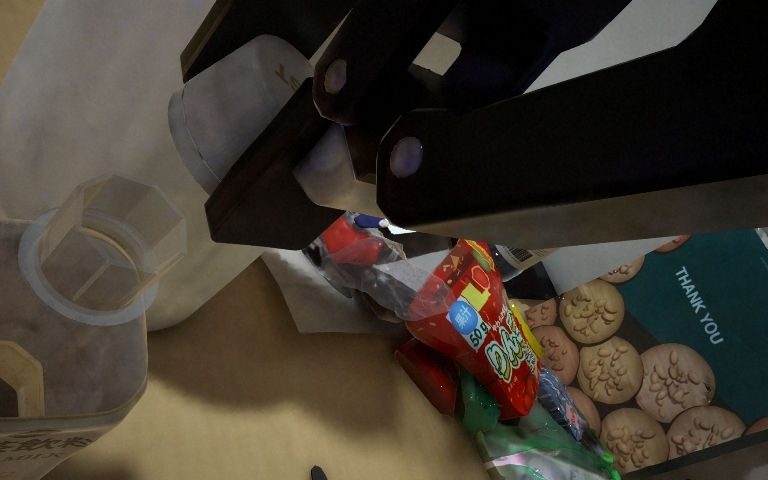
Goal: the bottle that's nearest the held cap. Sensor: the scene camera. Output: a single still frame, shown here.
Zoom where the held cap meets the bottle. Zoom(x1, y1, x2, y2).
zoom(20, 20, 410, 410)
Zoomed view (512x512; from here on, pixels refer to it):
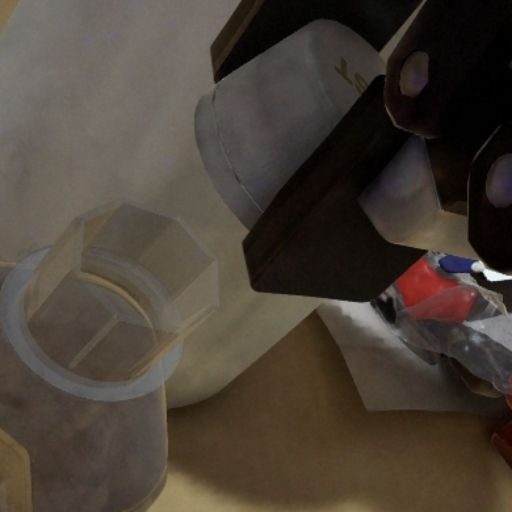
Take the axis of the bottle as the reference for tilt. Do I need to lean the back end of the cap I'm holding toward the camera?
Yes.
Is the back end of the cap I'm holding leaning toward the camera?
No.
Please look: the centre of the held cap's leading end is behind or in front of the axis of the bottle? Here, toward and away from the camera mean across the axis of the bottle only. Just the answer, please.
Behind
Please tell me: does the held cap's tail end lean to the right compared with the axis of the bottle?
Yes
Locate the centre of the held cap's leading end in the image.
[275, 175]
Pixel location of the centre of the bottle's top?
[150, 263]
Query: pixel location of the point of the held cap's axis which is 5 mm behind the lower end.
[298, 159]
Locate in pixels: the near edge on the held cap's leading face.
[238, 220]
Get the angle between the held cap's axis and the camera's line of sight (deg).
60°
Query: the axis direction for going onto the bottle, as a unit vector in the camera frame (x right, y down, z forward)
[-0.69, 0.49, 0.53]
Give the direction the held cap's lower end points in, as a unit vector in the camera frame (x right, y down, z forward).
[-0.82, 0.44, 0.38]
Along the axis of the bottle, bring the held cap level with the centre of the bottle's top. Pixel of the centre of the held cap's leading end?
[192, 259]
